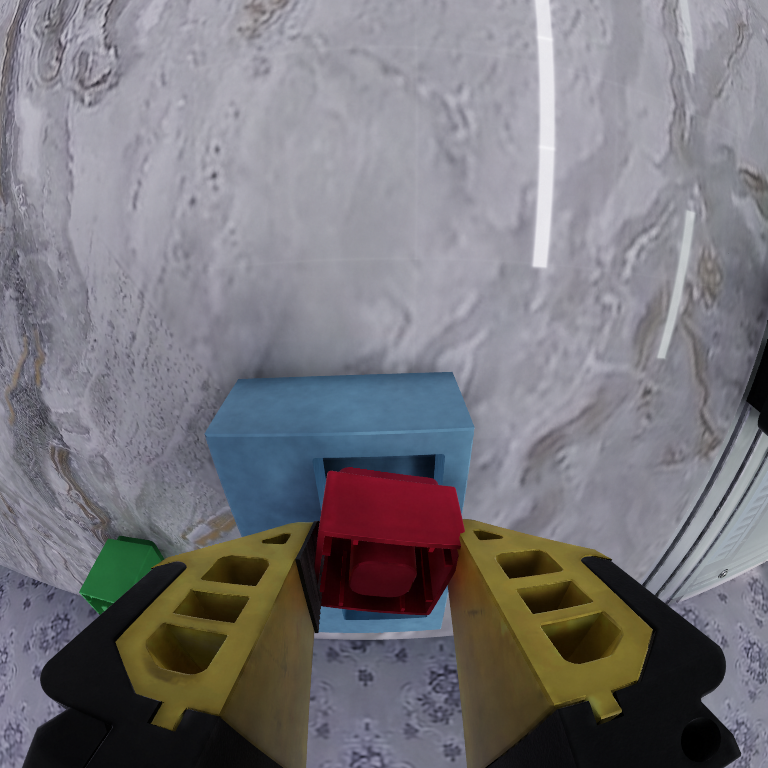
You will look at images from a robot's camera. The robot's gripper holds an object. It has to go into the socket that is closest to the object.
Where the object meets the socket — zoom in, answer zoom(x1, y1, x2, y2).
zoom(250, 400, 530, 680)
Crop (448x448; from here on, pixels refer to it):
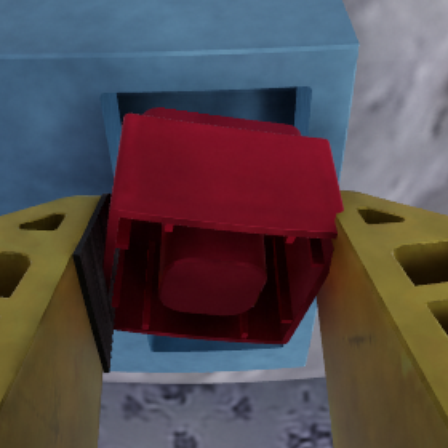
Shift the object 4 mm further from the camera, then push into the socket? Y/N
No. Roll the object 12° anticlockwise, as seen from its tail end. Then make that move, and push it straight in.
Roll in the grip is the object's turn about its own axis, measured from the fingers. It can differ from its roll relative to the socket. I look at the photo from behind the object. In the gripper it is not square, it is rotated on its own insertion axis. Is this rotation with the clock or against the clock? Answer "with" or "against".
with
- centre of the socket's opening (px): (208, 165)
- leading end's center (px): (210, 171)
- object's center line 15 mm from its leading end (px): (210, 240)
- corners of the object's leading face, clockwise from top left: (142, 102), (306, 124), (266, 226), (125, 209)
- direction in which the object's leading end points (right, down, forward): [-0.01, -0.47, 0.88]
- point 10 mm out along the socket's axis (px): (209, 206)
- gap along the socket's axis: 5 mm
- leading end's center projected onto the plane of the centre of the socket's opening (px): (209, 150)
